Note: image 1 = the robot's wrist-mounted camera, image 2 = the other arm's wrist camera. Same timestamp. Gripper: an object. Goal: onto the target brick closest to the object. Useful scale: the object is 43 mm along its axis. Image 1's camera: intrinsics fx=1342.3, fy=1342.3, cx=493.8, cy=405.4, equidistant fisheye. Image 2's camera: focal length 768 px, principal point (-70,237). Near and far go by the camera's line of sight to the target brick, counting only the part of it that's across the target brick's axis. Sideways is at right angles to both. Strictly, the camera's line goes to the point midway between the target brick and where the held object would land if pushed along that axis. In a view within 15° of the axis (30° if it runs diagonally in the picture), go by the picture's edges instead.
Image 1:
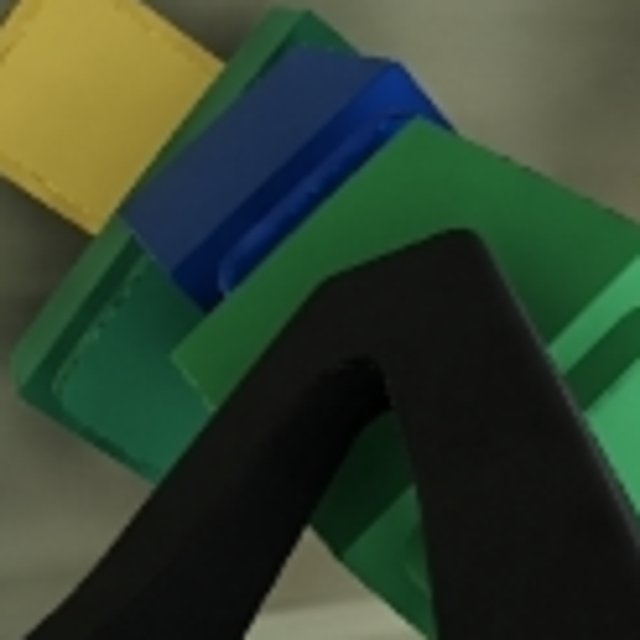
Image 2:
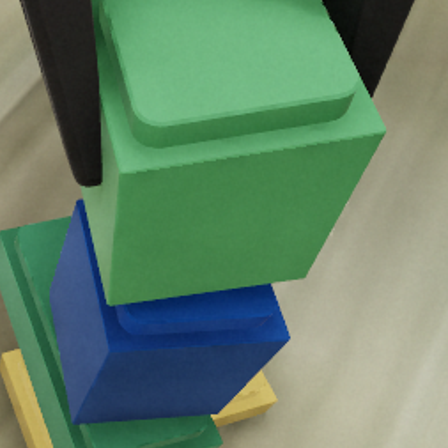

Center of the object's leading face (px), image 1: (386,337)
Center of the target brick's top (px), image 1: (396,283)
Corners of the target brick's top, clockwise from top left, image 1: (212,284), (411,97), (563,284), (382,460)
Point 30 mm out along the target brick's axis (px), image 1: (520,363)
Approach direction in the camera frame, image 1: [-0.40, -0.30, 0.87]
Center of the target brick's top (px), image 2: (186,251)
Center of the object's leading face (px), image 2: (180,213)
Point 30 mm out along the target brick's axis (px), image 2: (247,142)
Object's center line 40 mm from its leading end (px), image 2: (218,48)
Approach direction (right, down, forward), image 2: [-0.01, 0.54, 0.84]
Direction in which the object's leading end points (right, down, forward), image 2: [0.15, 0.51, 0.85]
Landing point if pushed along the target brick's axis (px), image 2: (172,229)
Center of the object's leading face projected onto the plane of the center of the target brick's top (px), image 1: (369,324)

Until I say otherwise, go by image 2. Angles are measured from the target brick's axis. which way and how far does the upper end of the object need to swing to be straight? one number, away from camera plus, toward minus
+6°

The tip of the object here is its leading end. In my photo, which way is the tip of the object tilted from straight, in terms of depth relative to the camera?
Away from the camera

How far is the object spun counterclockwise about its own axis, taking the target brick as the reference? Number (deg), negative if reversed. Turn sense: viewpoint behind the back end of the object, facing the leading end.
0

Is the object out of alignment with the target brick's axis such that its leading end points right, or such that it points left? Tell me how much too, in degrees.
Right, 7 degrees

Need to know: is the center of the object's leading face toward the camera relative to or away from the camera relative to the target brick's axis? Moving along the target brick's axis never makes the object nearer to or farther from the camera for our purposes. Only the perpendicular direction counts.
Away

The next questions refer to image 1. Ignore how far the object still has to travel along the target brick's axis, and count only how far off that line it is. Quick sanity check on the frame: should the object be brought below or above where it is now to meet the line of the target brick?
Above

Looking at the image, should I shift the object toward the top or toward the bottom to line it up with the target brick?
Shift it toward the top of the image.
